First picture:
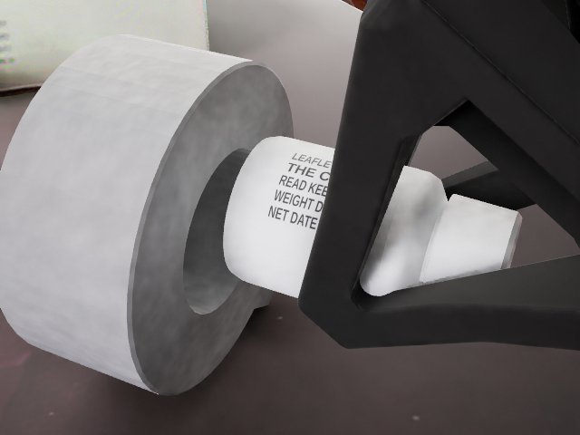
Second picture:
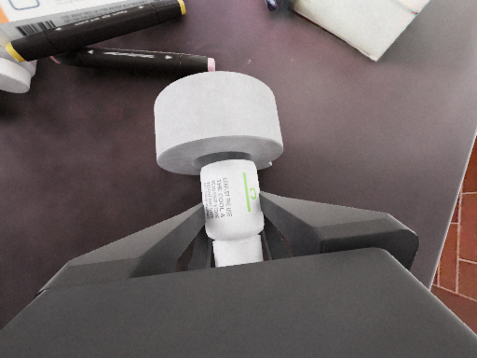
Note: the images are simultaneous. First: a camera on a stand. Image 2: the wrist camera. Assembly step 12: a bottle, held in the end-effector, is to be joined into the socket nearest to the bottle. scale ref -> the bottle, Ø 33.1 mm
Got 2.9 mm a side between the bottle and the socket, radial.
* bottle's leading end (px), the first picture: (253, 205)
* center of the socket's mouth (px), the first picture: (227, 231)
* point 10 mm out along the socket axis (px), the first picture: (267, 243)
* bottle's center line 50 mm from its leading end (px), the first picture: (476, 267)
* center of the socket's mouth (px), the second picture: (222, 161)
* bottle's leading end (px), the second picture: (227, 166)
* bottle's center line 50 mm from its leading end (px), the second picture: (238, 253)
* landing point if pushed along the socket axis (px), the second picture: (226, 158)
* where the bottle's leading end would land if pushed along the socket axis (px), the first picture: (233, 200)
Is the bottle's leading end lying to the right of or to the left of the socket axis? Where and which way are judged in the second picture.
right
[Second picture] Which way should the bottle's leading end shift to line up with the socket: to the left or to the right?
left
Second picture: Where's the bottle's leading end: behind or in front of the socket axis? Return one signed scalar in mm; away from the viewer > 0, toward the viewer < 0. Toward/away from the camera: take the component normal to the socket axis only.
-7
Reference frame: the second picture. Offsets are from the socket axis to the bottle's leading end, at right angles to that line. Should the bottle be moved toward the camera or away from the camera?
away from the camera
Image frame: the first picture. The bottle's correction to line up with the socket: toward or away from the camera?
Away
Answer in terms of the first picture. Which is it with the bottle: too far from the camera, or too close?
Too close to the camera, 2 mm.
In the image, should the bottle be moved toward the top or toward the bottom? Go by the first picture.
Bottom
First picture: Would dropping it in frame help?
Yes
